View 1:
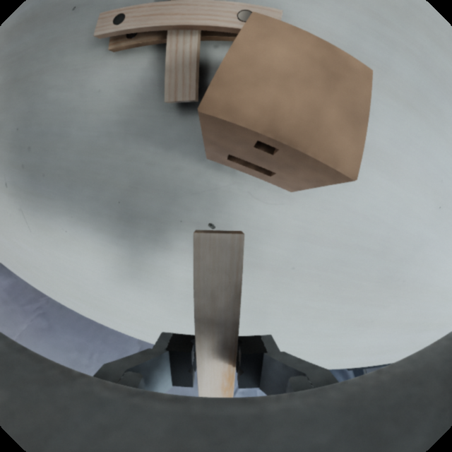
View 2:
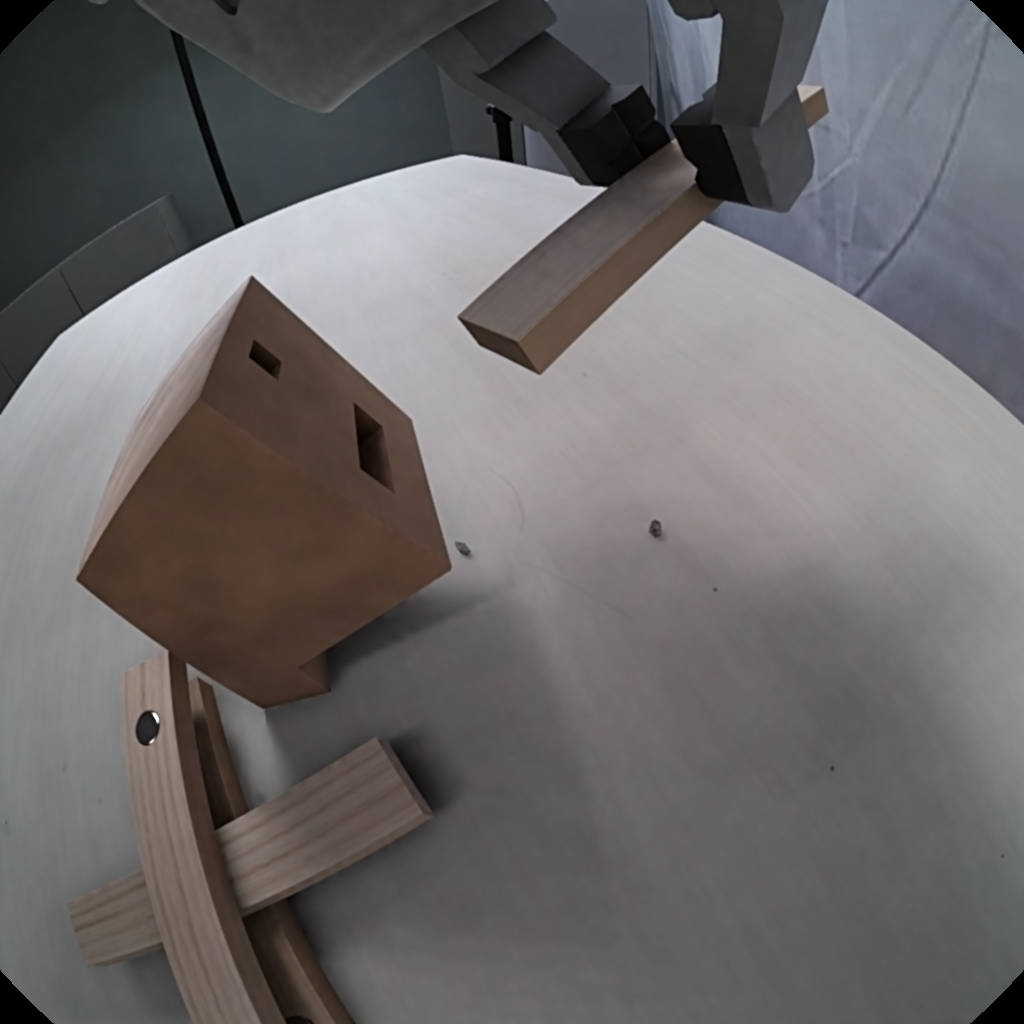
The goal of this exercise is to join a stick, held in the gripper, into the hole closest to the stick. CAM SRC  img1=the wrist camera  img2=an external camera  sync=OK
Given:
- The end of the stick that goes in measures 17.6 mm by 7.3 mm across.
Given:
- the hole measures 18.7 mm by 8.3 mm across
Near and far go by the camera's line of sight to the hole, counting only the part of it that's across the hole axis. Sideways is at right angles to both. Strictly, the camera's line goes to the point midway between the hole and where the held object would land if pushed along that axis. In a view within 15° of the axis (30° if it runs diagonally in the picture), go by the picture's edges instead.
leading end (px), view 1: x=218, y=231
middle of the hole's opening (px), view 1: x=250, y=165
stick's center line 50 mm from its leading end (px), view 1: x=216, y=345
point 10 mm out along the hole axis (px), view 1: x=241, y=190
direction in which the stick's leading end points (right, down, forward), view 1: [0.04, -0.99, -0.11]
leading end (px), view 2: x=495, y=344
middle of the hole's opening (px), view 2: x=372, y=445
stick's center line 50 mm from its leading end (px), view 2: x=683, y=179
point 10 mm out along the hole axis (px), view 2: x=417, y=410
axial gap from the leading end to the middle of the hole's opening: 27 mm
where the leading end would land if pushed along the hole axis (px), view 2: x=361, y=445
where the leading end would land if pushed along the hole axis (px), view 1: x=245, y=161
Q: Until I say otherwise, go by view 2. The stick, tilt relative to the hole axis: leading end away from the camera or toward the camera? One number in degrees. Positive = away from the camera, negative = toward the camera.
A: -16
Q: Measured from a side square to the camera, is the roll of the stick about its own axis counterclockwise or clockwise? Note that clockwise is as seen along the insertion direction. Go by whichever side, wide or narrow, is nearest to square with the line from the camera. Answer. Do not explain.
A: counterclockwise
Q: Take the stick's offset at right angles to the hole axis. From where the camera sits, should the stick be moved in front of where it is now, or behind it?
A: behind
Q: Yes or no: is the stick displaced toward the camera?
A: Yes
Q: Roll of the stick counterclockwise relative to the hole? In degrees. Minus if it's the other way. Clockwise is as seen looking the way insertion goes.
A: 0
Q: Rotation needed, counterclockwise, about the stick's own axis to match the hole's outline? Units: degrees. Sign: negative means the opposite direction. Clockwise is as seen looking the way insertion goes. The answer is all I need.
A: 0
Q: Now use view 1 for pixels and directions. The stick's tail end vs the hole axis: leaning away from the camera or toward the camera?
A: away
